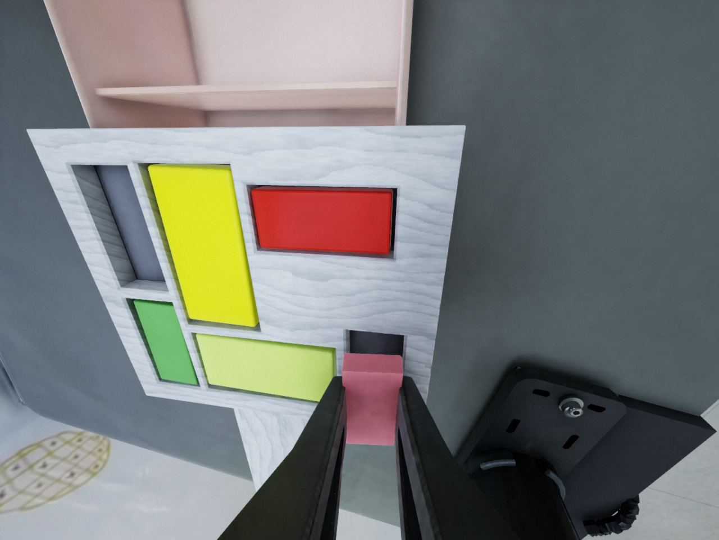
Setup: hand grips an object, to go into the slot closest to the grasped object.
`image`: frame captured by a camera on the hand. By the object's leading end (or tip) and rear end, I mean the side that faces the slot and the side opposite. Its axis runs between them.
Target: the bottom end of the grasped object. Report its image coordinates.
[371, 393]
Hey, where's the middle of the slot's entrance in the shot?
[373, 381]
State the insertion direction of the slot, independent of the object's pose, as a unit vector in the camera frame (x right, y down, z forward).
[0.16, -0.42, 0.90]
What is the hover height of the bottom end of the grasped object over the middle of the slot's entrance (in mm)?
6.0 mm
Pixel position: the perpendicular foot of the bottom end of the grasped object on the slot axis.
[371, 393]
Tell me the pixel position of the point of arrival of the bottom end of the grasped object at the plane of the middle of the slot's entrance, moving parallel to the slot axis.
[372, 380]
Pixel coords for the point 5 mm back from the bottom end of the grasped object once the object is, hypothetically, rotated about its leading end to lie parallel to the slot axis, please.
[369, 405]
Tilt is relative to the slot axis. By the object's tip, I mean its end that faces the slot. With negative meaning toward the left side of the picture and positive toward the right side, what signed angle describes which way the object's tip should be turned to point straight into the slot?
+7°
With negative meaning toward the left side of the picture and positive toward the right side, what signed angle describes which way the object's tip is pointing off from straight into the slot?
-7°
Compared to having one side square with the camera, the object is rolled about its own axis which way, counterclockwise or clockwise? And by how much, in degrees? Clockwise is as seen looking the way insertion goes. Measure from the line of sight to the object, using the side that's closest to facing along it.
Clockwise, 1 degree
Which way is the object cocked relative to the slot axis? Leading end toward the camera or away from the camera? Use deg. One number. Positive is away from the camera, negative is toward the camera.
-6
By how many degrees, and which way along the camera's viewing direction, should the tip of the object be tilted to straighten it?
6° away from the camera
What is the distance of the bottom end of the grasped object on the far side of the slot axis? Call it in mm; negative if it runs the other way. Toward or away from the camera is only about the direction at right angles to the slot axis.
-0.1
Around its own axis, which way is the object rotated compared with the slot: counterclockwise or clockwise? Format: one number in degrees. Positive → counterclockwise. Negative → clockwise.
-1
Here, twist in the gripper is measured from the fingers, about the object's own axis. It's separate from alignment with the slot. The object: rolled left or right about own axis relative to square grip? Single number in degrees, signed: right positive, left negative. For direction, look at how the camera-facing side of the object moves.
0
